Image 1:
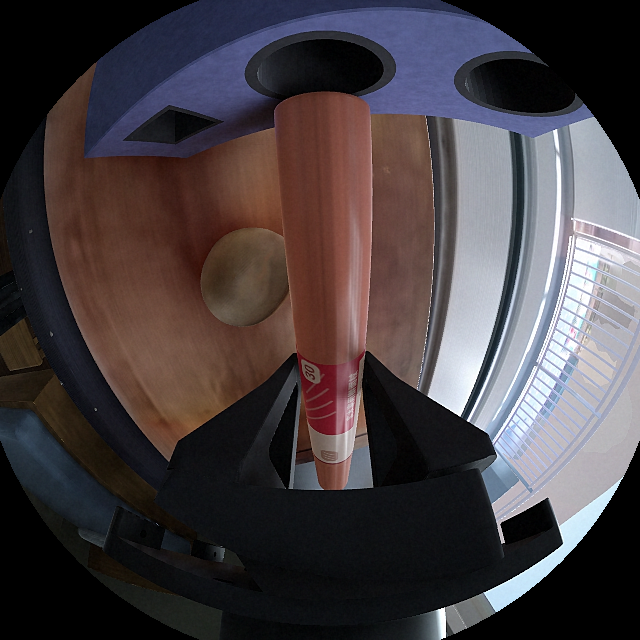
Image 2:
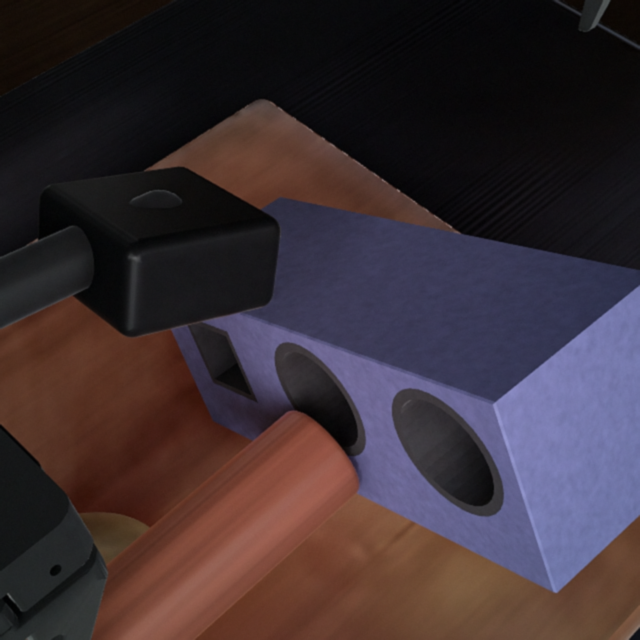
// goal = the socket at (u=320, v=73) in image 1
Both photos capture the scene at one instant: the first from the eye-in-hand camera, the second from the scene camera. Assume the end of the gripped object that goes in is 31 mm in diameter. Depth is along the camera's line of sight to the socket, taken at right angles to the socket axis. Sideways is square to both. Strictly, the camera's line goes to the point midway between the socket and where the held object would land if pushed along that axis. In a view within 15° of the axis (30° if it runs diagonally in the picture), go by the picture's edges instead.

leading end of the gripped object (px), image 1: (321, 105)
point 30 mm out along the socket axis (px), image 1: (327, 173)
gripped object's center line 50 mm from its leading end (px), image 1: (327, 242)
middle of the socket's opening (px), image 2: (318, 399)
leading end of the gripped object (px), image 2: (325, 449)
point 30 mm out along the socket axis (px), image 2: (237, 460)
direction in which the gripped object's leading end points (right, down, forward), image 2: [0.73, -0.60, 0.34]
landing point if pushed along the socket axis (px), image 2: (329, 446)
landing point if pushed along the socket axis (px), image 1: (321, 101)

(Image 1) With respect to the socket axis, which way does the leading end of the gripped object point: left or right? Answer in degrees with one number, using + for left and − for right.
-1

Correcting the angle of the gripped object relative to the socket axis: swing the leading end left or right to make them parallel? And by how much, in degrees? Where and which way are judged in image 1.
left, 1 deg

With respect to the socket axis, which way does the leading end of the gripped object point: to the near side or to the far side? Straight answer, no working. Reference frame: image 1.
near side

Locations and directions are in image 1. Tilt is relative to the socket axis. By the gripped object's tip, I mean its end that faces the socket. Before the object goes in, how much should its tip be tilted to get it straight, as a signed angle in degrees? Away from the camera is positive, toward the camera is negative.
+6°

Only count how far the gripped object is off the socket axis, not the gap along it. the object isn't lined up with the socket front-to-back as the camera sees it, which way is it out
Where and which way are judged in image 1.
back, away from the camera

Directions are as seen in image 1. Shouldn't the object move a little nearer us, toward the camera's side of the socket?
Yes

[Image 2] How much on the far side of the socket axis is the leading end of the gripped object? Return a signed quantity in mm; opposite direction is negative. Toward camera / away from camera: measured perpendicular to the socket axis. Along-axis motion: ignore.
15

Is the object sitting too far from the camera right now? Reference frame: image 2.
Yes
